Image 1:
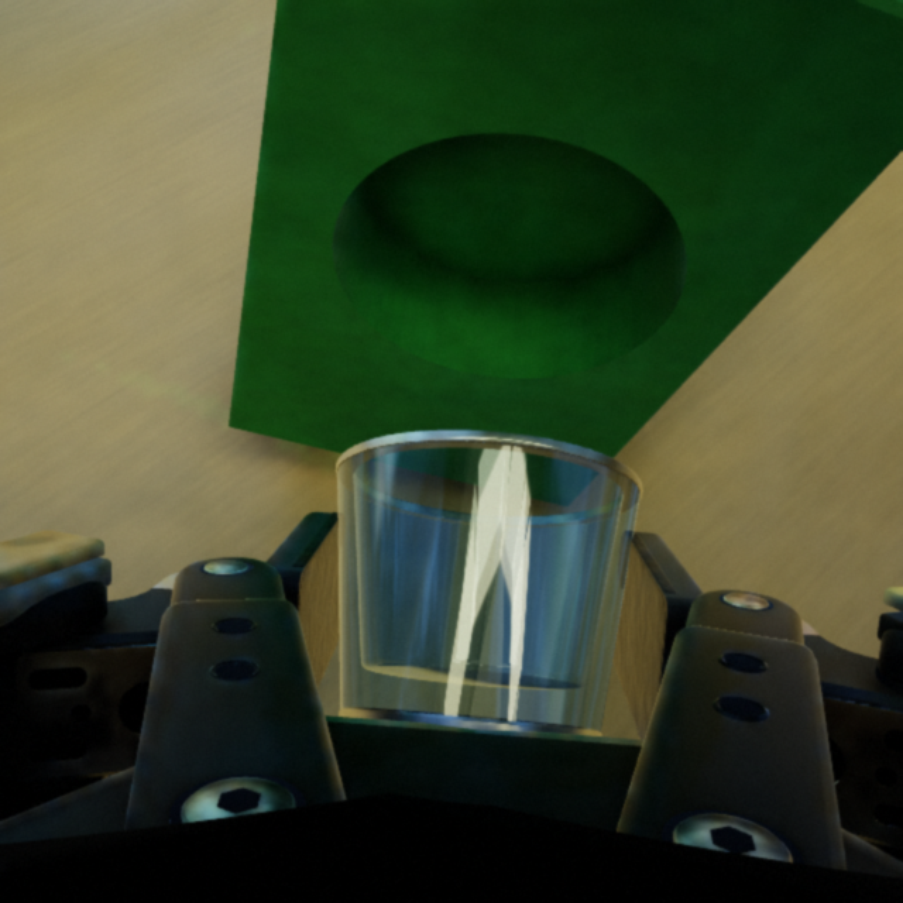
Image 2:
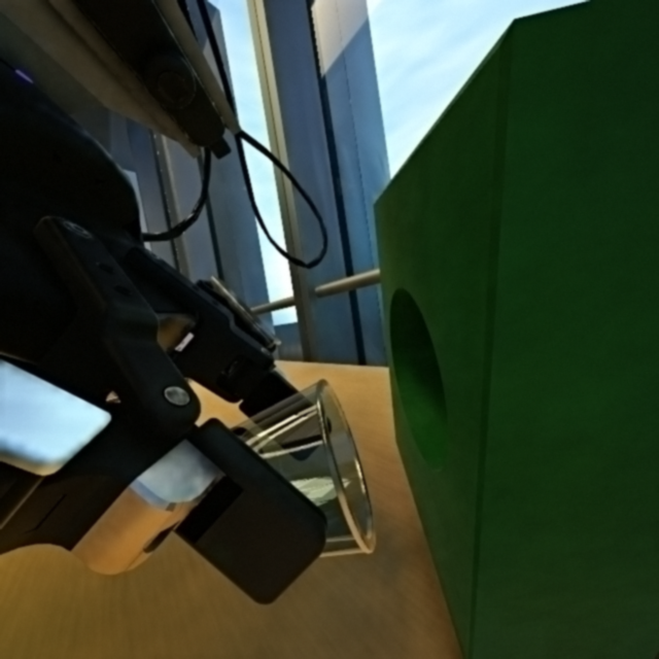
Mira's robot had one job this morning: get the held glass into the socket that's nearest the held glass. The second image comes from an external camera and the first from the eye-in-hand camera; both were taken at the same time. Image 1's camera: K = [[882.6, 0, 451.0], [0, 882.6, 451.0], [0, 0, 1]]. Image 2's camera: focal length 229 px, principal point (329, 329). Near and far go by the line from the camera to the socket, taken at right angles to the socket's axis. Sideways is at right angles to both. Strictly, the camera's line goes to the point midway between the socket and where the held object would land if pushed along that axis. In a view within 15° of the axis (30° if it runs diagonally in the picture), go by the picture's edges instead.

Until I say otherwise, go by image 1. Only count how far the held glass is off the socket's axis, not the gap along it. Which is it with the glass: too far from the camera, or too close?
Too far from the camera, 23.2 mm.
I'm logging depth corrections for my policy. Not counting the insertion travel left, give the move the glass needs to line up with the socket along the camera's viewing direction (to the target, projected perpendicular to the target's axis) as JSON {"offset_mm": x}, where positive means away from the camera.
{"offset_mm": -23.2}
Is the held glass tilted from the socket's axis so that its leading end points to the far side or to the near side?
near side
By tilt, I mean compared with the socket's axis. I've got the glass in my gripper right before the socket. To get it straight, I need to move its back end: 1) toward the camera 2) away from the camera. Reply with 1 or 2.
1
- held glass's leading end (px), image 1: (487, 480)
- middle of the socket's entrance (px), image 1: (505, 276)
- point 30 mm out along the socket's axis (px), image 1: (487, 443)
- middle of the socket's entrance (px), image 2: (409, 372)
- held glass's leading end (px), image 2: (347, 450)
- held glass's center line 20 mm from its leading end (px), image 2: (292, 469)
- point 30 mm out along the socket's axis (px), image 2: (317, 384)
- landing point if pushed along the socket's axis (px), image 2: (419, 442)
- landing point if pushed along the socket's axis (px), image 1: (500, 365)
